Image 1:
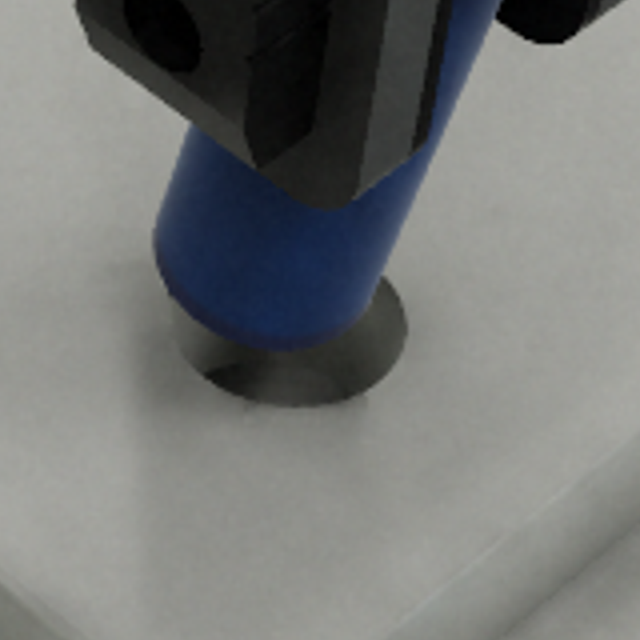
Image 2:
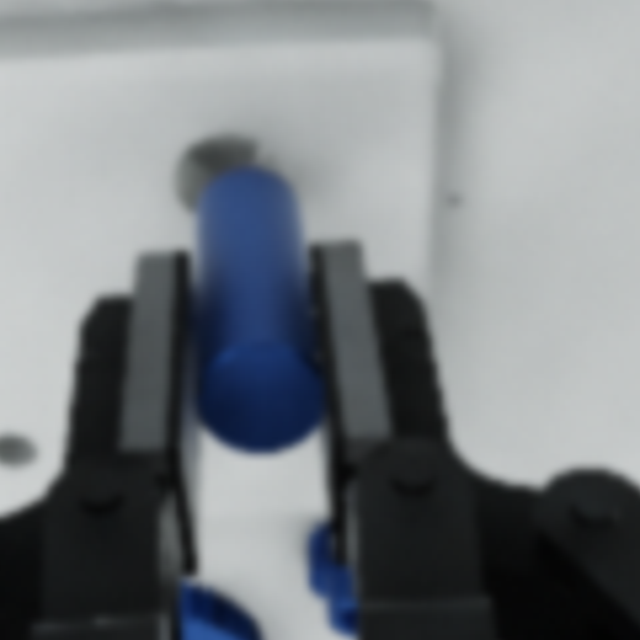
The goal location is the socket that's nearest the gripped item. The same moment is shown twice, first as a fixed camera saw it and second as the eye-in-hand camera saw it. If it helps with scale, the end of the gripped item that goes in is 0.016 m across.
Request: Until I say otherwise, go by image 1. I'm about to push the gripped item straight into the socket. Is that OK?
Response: Not yet. Swing the gripped item's tail end 9 degrees left and 8 degrees to the far side, pivoting on its leading end. Shift the gripped item 2 mm right and 2 mm to the far side. Then guide it straight in.
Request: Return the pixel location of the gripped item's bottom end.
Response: [263, 258]
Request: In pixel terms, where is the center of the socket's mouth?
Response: [287, 317]
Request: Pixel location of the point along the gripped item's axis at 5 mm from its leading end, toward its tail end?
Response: [280, 217]
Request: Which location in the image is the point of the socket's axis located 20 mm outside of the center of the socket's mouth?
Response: [314, 115]
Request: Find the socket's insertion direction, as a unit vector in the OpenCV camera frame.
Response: [-0.06, 0.71, 0.70]
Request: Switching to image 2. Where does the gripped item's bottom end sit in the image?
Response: [248, 213]
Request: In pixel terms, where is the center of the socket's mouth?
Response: [227, 180]
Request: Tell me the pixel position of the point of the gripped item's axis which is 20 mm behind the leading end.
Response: [252, 279]
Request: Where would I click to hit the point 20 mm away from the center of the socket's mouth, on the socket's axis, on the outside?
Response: [228, 265]
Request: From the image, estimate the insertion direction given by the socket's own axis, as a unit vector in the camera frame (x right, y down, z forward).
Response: [-0.07, -0.69, 0.72]
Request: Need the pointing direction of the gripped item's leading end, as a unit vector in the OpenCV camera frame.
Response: [-0.09, -0.52, 0.85]
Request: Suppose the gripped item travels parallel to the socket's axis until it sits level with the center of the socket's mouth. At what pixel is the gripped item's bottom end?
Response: [247, 182]
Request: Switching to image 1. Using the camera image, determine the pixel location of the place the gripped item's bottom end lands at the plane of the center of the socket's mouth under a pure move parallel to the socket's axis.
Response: [254, 334]
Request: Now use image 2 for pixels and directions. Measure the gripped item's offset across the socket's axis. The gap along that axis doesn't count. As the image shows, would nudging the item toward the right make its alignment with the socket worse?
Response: Yes
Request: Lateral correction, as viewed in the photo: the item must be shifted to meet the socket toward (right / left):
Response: Left
